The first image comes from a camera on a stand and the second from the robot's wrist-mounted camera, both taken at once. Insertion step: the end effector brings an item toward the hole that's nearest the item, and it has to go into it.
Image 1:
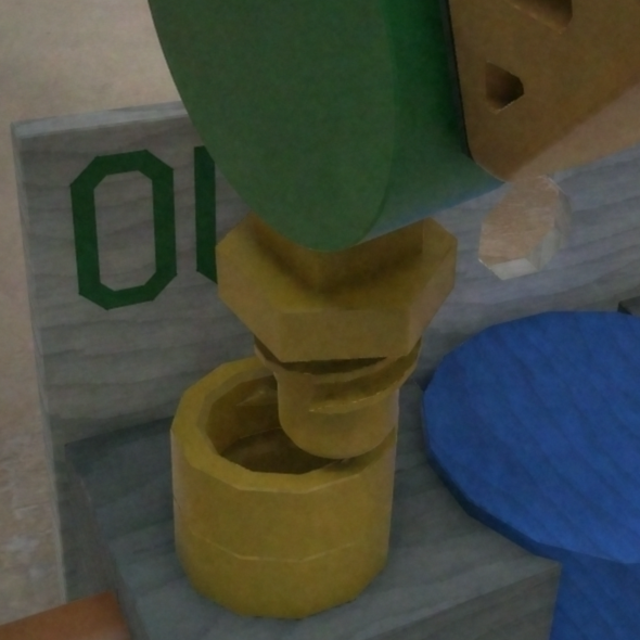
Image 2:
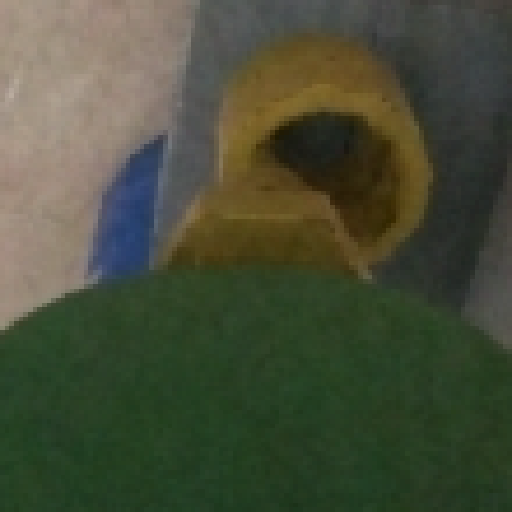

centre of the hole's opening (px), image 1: [288, 416]
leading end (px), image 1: [338, 421]
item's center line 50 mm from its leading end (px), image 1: [338, 81]
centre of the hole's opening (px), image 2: [325, 185]
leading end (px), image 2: [264, 211]
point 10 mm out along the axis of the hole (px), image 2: [332, 220]
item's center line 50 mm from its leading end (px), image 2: [252, 431]
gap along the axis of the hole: 4 mm
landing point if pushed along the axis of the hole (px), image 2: [263, 197]
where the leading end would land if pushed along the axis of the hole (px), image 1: [337, 445]
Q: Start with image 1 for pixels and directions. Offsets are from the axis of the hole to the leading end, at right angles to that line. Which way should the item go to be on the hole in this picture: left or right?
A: left
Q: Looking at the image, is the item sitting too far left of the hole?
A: No
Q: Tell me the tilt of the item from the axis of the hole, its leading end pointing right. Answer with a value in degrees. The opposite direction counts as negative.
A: +2
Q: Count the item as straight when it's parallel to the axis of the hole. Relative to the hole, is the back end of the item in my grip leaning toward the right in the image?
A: No
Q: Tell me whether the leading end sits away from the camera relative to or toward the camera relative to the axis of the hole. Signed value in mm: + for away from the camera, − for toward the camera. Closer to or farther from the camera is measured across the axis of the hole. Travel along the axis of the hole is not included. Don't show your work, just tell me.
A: -6
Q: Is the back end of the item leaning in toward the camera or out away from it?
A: toward
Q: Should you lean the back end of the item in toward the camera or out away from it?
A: away
